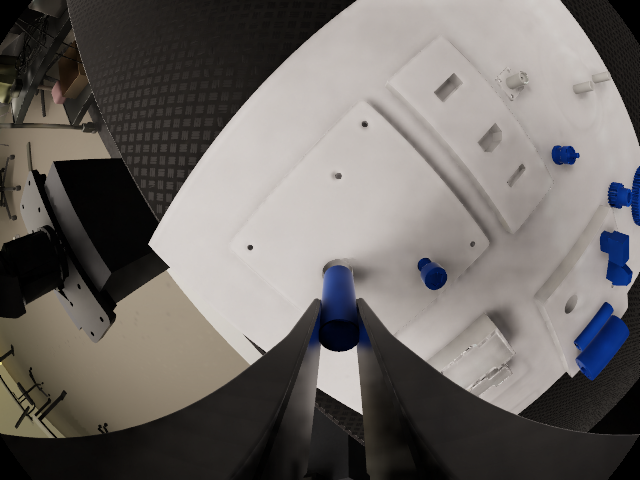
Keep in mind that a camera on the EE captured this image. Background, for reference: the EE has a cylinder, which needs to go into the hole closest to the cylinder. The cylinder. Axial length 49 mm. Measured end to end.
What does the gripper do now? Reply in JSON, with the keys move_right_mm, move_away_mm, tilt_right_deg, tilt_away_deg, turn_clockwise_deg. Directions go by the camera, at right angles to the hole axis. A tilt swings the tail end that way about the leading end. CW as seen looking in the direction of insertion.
{"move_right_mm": -0.5, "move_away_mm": -0.4, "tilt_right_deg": 0, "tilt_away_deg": -3, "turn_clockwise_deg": 0}

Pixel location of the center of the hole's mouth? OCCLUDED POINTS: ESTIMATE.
(337, 274)

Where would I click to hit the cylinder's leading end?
(338, 278)

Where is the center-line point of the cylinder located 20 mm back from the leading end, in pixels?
(338, 297)

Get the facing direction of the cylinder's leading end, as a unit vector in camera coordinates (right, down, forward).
[0.06, -0.31, 0.95]

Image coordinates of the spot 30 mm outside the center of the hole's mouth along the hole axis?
(337, 299)

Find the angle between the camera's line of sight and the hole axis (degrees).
22

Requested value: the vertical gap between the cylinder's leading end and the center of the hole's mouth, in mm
5.0

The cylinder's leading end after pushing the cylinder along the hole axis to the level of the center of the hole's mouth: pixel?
(338, 274)

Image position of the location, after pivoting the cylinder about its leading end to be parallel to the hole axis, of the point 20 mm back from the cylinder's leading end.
(338, 295)
